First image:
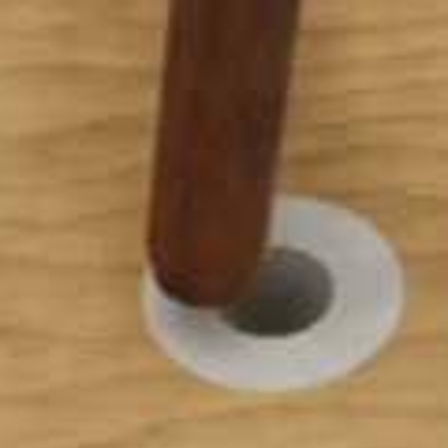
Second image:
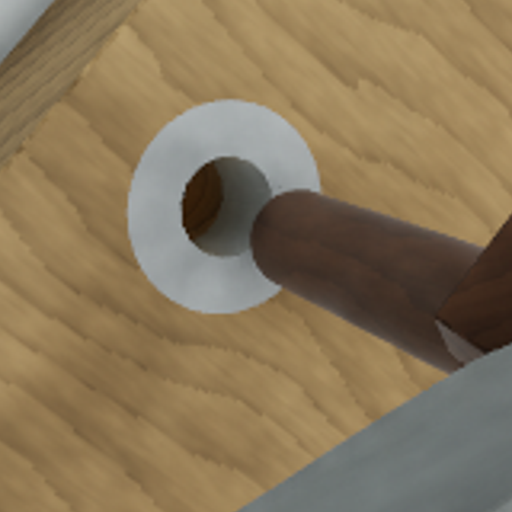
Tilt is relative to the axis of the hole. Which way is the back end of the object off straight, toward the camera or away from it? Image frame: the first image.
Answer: Away from the camera, by 7°.
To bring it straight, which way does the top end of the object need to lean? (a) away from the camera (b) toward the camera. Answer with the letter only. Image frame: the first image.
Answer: b
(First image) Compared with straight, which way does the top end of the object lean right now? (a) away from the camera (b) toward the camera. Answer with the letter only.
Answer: a
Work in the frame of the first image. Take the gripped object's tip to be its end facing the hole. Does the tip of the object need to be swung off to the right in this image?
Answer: Yes.
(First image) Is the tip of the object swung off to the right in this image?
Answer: No.
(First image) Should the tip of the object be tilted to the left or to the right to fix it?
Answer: The tip should be tilted to the right.
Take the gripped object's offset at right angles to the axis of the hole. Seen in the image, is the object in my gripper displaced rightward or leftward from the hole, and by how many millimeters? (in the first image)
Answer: Leftward, 6.4 mm
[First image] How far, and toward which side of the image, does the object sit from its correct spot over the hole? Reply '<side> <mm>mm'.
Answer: left 6.4mm
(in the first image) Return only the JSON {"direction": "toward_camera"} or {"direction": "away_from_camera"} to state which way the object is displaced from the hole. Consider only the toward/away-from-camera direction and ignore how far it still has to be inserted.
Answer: {"direction": "toward_camera"}
